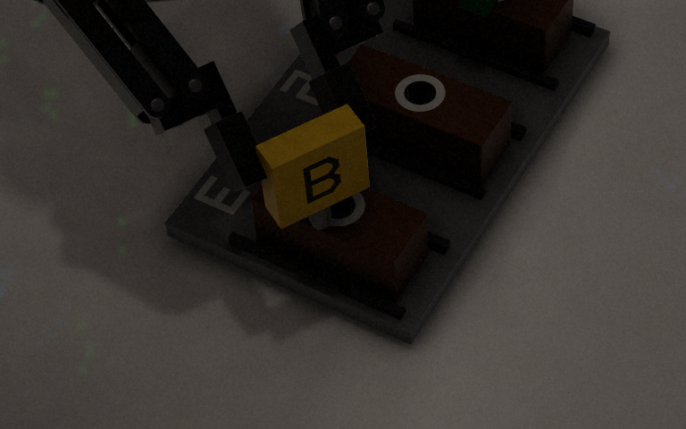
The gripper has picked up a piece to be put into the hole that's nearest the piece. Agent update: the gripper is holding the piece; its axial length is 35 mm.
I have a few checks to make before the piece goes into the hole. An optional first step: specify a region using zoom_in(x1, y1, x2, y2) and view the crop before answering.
zoom_in(220, 120, 390, 290)
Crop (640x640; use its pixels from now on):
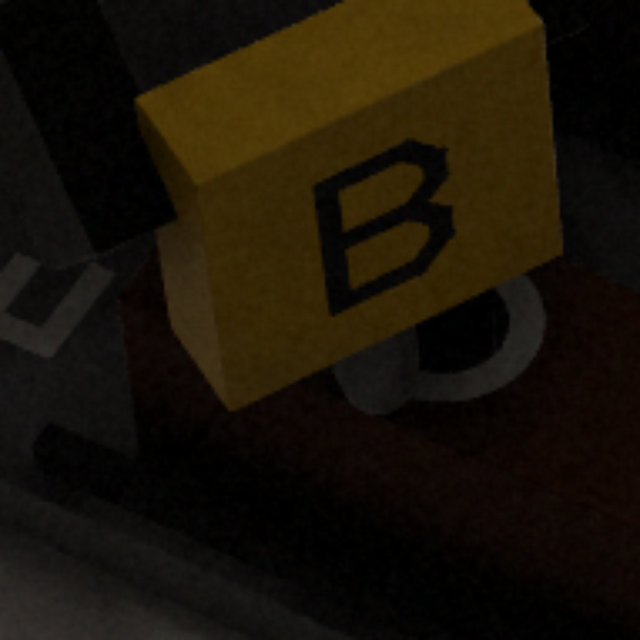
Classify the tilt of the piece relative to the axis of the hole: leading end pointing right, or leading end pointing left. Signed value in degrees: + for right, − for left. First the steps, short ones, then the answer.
Leading end at [379, 391]
30 mm back along its center line: [345, 109]
If it were straight, that would be at [353, 110]
The difference has a component of 7.7 px left
At about 15.13 px/mm, that's 7.7 / 15.13 = 0.5 mm
Its upper end leans asin(0.5 / 30) = 1° that way, so its leading end points right
Final answer: 1
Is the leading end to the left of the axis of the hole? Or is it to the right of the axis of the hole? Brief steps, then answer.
Leading end at [379, 391], hole at [445, 323]
Gap along the axis ≈ 1.7 mm
Pushed straight in, it lands at [381, 406]
Its miss has a component of 71.2 px left
Scale that way ≈ 14.24 px/mm
Offset = 71.2 / 14.24 = 5.0 mm
Final answer: Left
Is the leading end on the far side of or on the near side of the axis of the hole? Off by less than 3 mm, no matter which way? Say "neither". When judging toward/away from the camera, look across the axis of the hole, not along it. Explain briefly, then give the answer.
Leading end at [379, 391], hole at [445, 323]
Gap along the axis ≈ 1.7 mm
Pushed straight in, it lands at [381, 406]
Its miss has a component of 76.8 px to the near side
Scale that way ≈ 11.22 px/mm
Offset = 76.8 / 11.22 = 6.8 mm
Final answer: Near side
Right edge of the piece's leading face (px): [416, 387]
